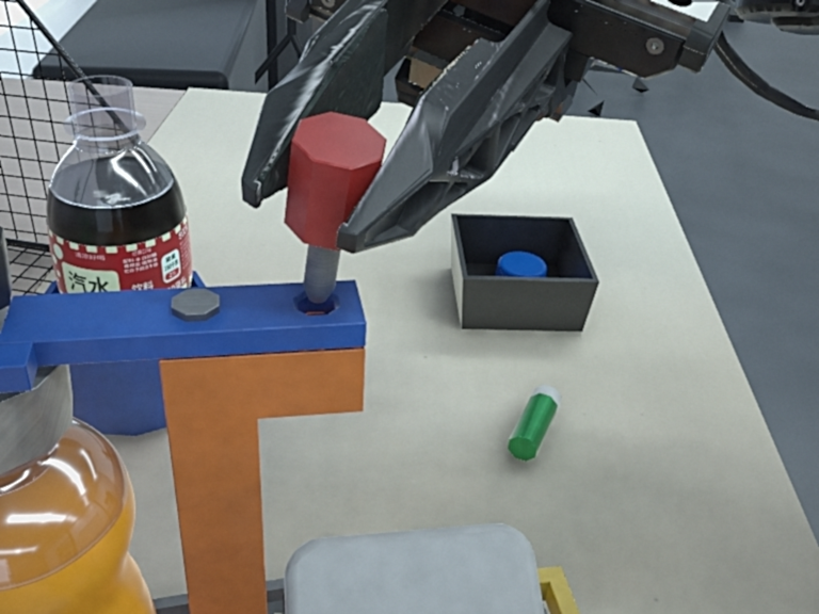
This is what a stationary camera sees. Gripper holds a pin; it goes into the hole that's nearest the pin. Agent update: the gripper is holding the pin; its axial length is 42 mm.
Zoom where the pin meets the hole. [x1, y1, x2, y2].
[210, 170, 410, 370]
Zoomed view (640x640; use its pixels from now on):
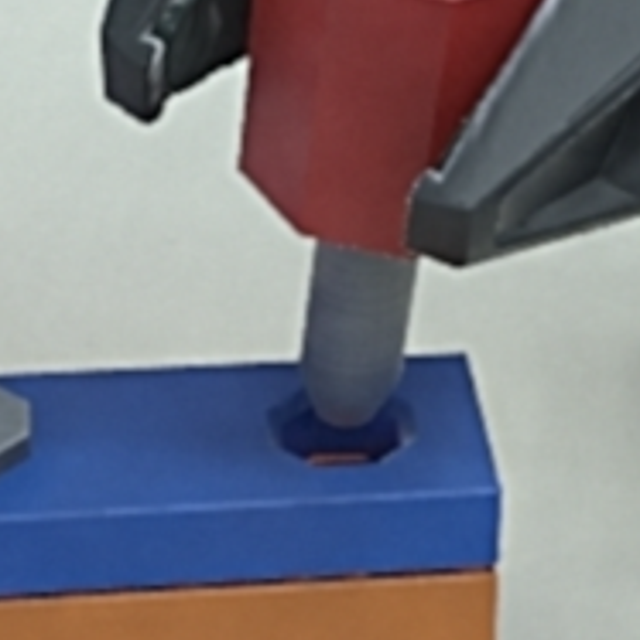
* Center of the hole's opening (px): (341, 424)
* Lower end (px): (343, 408)
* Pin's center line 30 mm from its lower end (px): (395, 63)
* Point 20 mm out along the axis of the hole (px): (341, 169)
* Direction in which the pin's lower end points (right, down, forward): [-0.18, 0.70, 0.69]
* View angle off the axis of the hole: 56.6 deg
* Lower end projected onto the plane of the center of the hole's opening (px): (343, 424)

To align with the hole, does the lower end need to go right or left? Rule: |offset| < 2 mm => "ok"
ok

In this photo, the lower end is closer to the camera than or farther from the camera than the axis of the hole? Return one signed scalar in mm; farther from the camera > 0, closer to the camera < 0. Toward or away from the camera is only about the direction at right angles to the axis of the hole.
-0.1

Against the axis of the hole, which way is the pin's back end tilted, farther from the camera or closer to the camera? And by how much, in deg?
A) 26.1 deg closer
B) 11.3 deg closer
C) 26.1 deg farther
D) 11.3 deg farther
B

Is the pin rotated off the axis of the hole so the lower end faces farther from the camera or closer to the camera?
Farther

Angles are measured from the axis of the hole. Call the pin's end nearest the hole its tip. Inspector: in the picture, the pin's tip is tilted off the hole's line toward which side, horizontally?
Left

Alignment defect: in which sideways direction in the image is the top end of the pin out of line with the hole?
Right
